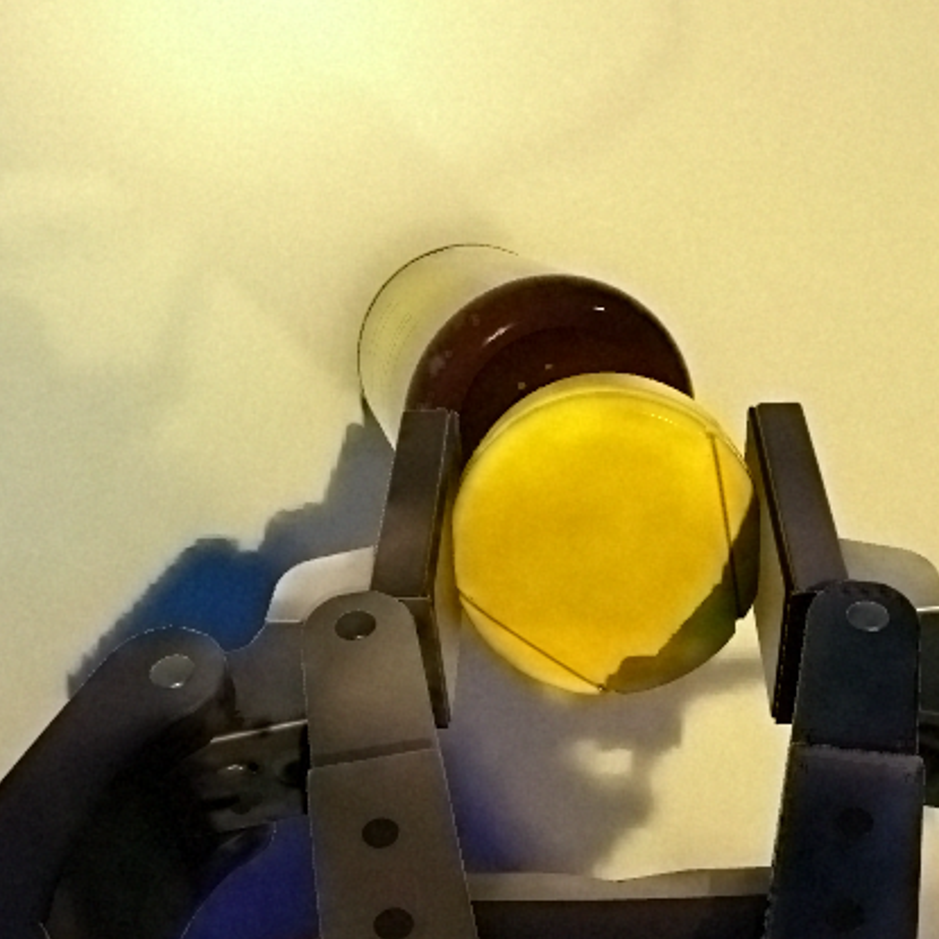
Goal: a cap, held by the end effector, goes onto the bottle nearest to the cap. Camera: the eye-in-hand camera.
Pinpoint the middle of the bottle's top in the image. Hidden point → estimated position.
(599, 464)
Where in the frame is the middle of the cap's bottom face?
(607, 516)
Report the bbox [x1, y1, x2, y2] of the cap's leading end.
[462, 372, 751, 649]
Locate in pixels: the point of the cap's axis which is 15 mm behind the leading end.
(606, 552)
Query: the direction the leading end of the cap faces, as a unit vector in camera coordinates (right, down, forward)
[0.06, -0.28, 0.96]
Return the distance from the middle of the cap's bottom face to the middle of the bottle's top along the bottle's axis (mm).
10.5 mm
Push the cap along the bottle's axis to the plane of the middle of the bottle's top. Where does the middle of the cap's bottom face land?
(585, 495)
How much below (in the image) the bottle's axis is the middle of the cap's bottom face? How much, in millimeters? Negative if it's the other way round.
+4.4
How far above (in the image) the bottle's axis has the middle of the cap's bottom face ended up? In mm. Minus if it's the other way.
-4.4
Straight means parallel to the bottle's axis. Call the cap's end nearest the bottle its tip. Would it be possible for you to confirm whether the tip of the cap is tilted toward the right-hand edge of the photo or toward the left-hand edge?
It is tilted toward the right-hand edge.
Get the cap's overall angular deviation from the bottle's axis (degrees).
17°
